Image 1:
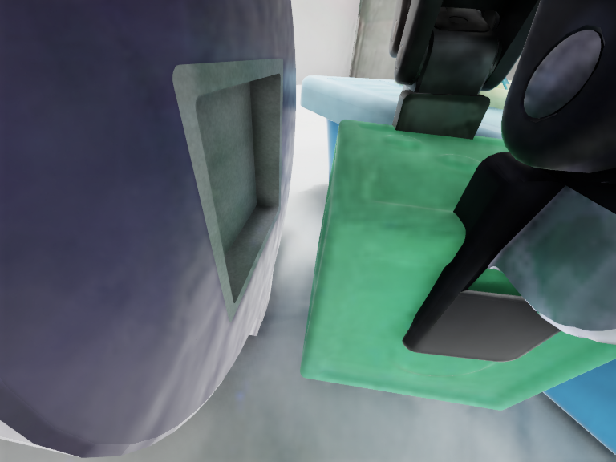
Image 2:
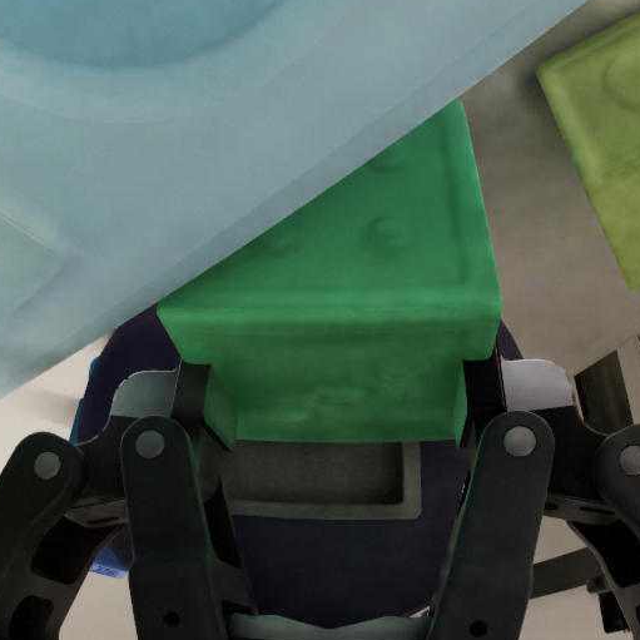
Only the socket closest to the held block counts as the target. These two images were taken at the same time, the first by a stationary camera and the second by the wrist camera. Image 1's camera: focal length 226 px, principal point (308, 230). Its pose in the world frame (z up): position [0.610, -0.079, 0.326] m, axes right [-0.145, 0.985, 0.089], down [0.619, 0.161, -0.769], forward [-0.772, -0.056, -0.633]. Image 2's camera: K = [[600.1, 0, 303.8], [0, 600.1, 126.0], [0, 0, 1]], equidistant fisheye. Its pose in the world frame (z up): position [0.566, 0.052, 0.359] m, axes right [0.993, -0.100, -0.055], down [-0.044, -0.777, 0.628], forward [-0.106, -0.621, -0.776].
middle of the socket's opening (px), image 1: (258, 182)
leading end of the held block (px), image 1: (320, 239)
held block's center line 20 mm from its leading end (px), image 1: (389, 250)
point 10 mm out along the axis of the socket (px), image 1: (288, 186)
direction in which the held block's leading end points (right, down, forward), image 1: [-0.99, -0.16, 0.04]
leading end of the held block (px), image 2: (352, 344)
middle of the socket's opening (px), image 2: (299, 407)
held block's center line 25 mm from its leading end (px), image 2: (346, 285)
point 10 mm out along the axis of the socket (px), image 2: (295, 391)
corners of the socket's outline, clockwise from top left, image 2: (214, 321), (400, 321), (404, 504), (182, 494)
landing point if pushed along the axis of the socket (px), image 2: (355, 384)
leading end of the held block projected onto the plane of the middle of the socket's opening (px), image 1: (243, 226)

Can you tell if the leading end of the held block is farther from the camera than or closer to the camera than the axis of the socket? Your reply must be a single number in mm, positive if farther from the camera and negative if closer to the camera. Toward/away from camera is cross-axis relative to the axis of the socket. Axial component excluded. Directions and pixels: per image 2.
4.1

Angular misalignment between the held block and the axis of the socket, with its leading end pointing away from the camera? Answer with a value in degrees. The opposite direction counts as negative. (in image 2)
-1

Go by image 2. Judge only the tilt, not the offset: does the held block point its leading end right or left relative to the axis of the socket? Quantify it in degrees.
1° right

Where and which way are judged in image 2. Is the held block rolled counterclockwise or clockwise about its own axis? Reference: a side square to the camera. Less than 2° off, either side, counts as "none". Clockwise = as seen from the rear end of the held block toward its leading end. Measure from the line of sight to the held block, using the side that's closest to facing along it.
clockwise

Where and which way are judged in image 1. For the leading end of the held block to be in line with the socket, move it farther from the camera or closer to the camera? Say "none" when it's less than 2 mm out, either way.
farther

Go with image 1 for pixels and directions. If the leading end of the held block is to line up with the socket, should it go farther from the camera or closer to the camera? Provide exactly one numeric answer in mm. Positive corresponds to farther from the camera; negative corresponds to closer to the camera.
8.6
